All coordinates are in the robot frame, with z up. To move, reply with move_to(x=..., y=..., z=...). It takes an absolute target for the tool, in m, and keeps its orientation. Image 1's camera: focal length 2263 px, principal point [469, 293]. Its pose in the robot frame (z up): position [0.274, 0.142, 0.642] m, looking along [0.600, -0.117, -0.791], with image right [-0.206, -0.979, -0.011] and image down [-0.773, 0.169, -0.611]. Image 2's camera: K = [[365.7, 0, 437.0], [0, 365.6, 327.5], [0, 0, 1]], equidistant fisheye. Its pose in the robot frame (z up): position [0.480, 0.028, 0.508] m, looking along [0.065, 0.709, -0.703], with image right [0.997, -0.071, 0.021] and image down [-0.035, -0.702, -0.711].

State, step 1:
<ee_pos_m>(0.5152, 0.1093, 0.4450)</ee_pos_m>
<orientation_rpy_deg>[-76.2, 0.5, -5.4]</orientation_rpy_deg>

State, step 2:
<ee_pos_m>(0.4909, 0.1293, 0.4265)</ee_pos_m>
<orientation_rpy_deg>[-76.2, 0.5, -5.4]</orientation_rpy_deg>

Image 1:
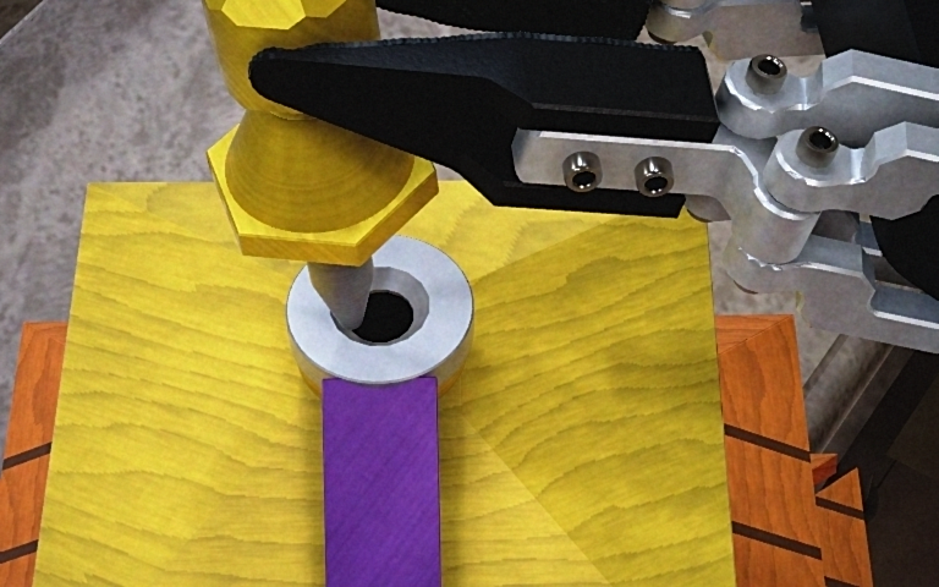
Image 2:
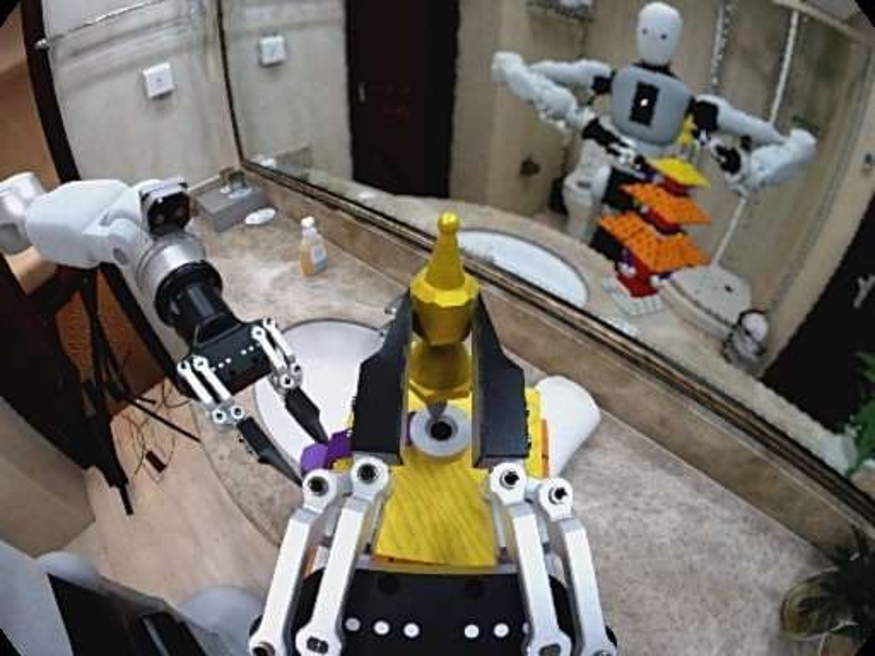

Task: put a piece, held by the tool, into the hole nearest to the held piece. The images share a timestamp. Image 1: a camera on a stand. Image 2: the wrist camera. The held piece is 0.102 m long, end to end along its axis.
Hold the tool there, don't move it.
move_to(x=0.4909, y=0.1293, z=0.4265)
